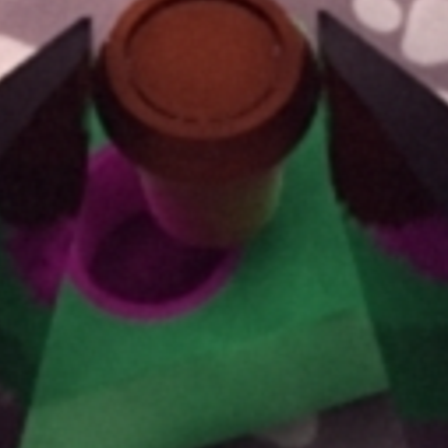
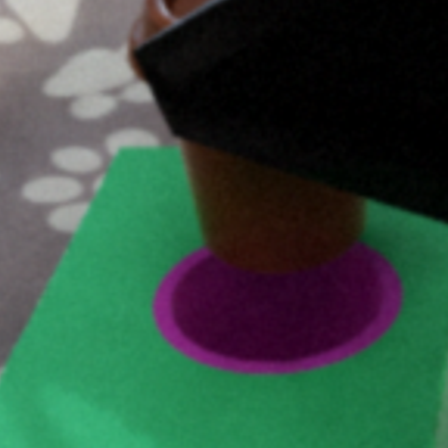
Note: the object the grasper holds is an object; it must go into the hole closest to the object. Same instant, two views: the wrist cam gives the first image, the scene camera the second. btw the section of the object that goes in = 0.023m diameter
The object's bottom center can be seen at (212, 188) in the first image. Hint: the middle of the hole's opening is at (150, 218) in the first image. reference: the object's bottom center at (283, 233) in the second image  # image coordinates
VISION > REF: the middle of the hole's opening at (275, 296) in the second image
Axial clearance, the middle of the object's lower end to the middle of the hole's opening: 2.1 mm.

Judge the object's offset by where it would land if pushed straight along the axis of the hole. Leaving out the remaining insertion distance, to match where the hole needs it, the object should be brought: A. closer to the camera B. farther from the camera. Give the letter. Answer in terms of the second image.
A
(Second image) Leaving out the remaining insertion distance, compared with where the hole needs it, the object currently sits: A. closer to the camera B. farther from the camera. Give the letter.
B
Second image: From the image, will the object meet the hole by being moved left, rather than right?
Yes
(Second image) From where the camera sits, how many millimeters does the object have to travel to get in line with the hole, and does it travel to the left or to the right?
2 mm, to the left
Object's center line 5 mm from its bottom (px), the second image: (280, 198)
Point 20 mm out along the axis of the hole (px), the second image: (262, 149)
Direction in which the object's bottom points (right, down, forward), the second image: [0.21, 0.80, 0.56]
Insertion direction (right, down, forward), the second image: [0.19, 0.79, 0.58]
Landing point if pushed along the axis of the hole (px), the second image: (284, 247)
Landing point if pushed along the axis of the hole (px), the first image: (213, 195)
